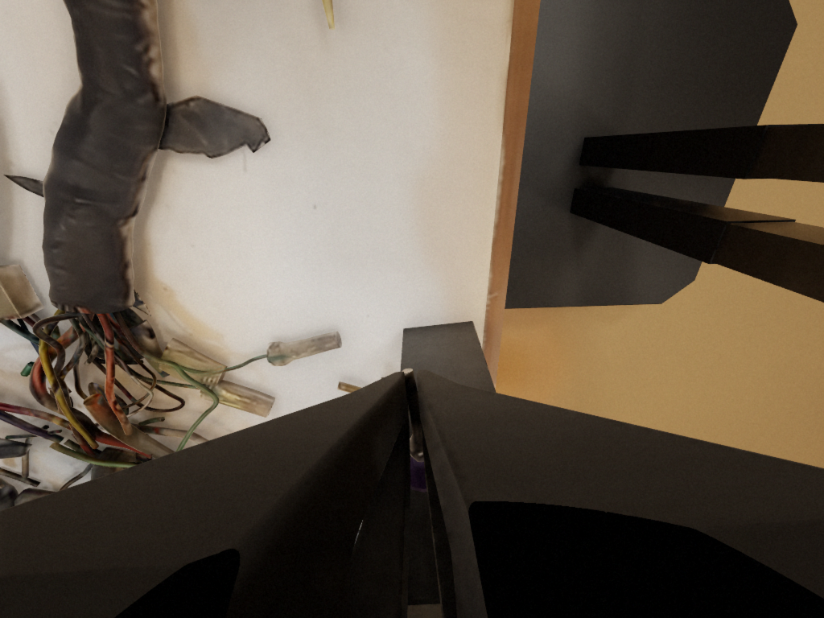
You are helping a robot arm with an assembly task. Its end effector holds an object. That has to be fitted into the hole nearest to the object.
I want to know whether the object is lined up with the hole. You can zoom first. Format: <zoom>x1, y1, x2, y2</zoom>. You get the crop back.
<zoom>340, 340, 500, 500</zoom>
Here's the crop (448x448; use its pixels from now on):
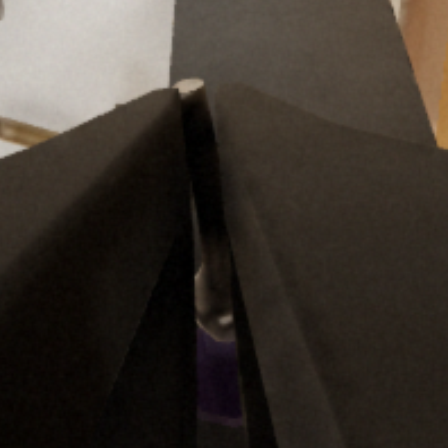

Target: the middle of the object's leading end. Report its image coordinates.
(228, 329)

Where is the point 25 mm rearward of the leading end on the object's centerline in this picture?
(185, 100)

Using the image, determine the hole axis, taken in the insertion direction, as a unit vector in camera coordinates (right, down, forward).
[0.13, 0.89, 0.45]

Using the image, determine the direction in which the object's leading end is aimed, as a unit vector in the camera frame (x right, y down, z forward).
[0.17, 0.96, 0.20]

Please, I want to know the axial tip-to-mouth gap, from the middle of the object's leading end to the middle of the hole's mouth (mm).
3.1 mm

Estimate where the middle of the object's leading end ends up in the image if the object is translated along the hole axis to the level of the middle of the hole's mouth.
(232, 350)

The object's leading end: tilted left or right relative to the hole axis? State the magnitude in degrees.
0 degrees

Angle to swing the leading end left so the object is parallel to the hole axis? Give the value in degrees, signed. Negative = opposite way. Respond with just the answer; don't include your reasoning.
0

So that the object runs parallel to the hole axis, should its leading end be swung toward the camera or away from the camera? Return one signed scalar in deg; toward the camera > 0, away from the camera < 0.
-15

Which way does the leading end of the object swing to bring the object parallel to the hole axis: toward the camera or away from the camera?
Away

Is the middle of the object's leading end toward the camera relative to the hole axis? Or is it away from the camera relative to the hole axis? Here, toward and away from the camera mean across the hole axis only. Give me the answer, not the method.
Away

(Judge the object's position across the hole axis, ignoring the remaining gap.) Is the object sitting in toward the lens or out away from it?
out
